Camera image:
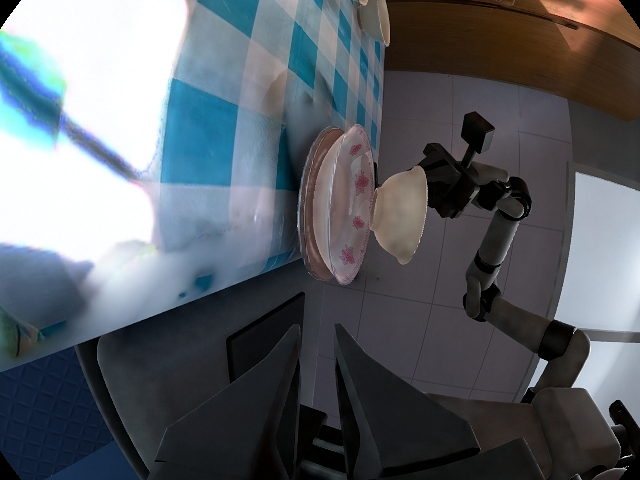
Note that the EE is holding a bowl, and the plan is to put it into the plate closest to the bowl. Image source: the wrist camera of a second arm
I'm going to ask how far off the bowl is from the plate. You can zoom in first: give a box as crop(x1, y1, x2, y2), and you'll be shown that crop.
crop(190, 50, 450, 310)
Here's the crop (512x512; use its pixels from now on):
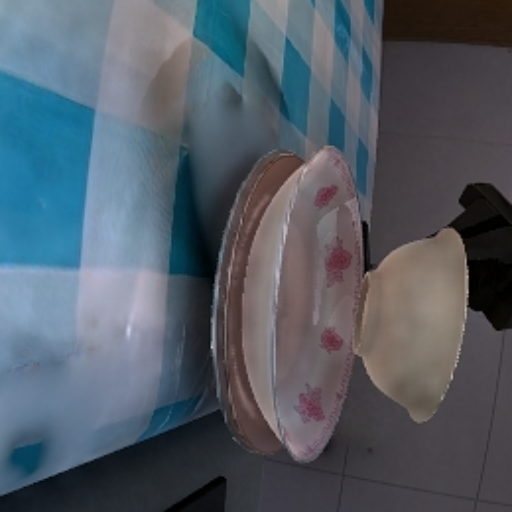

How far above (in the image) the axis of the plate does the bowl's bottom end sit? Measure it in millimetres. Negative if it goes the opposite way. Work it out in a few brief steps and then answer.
Leading end at (361, 312), plate at (330, 303)
Gap along the axis ≈ 16.6 mm
Pushed straight in, it lands at (333, 309)
Its miss has a component of 5.2 px down in the image
Scale that way ≈ 1.74 px/mm
Offset = 5.2 / 1.74 = 3.0 mm
Final answer: -3.0

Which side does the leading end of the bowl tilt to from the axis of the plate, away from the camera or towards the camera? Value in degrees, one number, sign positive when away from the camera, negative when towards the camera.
-19

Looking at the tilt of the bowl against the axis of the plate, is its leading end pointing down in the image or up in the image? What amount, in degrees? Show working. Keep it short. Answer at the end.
Leading end at (361, 312)
30 mm back along its center line: (411, 321)
If it were straight, that would be at (412, 318)
The difference has a component of 2.9 px down in the image
At about 1.75 px/mm, that's 2.9 / 1.75 = 1.7 mm
Its back end leans asin(1.7 / 30) = 3° that way, so its leading end points up in the image
Final answer: 3° up

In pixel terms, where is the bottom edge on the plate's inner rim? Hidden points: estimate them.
(313, 451)

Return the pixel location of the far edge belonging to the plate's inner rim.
(359, 307)

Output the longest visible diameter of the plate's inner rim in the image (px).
305

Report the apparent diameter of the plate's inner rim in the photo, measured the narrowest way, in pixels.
83

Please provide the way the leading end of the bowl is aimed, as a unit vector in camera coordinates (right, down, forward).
[-0.99, -0.15, 0.05]
